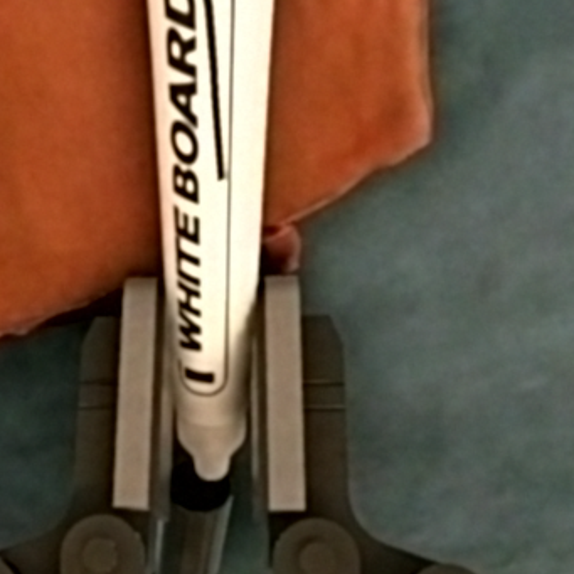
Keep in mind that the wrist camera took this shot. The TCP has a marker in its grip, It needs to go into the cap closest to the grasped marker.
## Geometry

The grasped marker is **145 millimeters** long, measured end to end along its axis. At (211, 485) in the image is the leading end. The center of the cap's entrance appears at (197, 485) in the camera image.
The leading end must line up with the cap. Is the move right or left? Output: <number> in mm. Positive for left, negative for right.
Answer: 3

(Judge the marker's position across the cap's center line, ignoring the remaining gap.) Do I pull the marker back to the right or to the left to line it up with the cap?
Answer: left

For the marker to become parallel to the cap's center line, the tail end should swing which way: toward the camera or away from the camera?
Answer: away

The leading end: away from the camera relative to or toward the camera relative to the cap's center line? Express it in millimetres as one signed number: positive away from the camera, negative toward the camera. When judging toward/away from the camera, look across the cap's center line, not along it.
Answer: -2

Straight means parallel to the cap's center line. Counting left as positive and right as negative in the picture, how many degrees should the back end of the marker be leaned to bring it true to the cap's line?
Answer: -6.2°

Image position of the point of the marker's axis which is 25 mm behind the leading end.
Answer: (211, 402)

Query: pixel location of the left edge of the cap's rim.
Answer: (167, 480)

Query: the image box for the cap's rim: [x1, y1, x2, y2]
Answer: [167, 462, 228, 509]

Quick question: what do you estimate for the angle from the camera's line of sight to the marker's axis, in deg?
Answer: 37.8

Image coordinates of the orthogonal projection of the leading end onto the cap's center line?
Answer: (199, 474)

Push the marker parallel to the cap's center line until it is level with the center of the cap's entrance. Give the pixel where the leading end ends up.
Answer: (209, 496)
